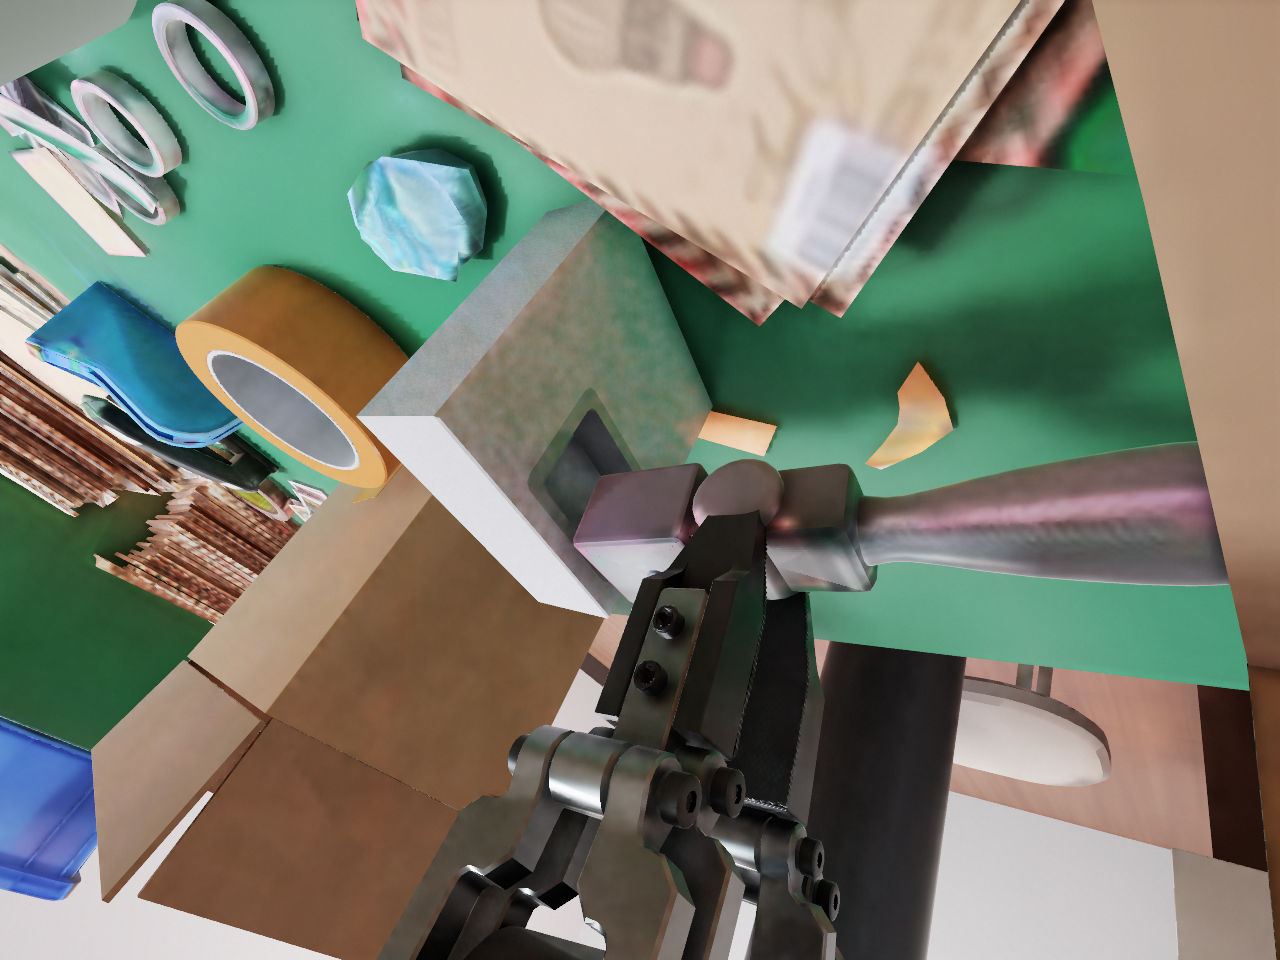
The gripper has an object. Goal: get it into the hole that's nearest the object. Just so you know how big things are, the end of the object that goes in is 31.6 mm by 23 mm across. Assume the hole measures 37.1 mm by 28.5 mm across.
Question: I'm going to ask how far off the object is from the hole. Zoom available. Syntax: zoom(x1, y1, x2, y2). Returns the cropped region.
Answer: zoom(340, 240, 1060, 960)
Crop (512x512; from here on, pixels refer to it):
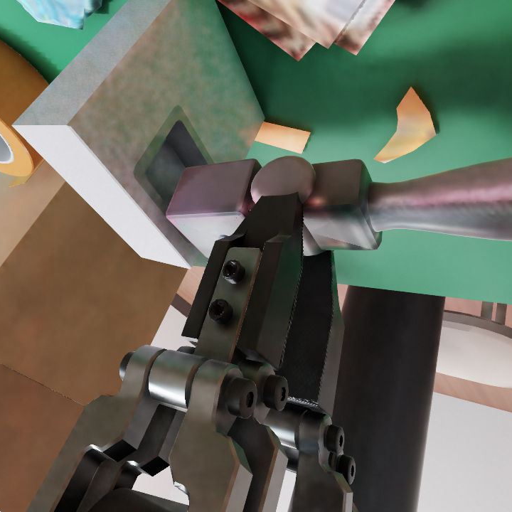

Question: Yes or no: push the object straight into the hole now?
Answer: No. Tilt the object's rear end 9 degrees down in the image, pivoting on its leading end. Move the object 1.40 cm up in the image and 0.25 cm closer to the camera. Then slide it straight in.

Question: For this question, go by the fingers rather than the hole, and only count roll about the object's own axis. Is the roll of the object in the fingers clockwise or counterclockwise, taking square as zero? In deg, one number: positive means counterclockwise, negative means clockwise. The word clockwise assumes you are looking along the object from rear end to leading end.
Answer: 1
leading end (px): [195, 214]
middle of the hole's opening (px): [184, 176]
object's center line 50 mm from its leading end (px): [319, 206]
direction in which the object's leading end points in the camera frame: [-0.83, 0.10, 0.55]
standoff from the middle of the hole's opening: 0.56 cm
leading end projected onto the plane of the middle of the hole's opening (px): [183, 212]
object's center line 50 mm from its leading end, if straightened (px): [319, 232]
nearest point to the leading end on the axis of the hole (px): [195, 177]
